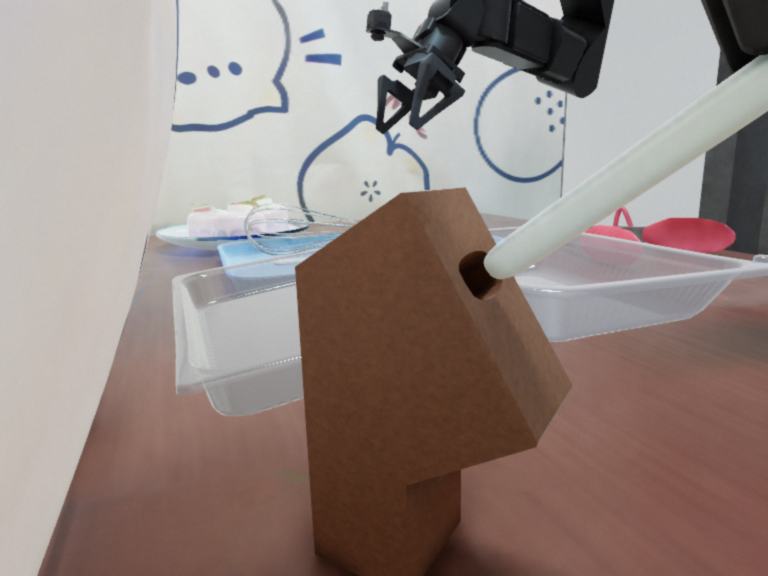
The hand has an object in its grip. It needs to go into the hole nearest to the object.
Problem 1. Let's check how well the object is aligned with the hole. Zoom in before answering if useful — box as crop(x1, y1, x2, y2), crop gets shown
crop(308, 20, 768, 480)
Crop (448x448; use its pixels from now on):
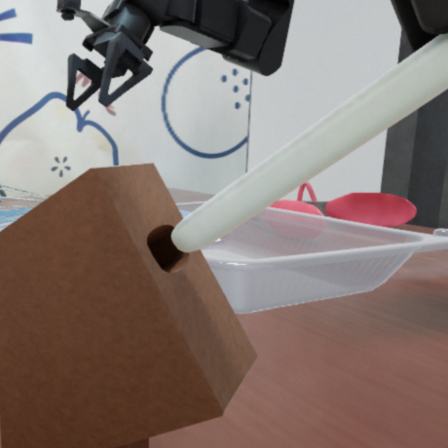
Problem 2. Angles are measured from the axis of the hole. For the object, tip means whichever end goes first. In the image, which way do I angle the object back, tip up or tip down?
Tip up
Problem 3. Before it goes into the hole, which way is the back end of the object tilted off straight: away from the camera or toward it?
The back end is tilted 3° toward the camera.
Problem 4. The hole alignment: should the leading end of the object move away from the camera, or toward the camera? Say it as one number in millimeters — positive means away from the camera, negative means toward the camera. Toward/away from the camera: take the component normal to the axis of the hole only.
1.9
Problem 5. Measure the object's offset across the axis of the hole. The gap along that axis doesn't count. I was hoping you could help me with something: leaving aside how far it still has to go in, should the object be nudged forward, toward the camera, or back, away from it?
back
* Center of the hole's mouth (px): (169, 247)
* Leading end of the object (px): (178, 244)
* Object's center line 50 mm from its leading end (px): (394, 93)
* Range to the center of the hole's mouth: 12.4 cm
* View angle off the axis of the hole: 67°
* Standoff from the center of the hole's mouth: 3.1 mm
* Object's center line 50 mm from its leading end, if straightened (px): (413, 120)
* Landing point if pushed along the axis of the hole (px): (167, 250)
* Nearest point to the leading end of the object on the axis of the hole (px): (180, 241)
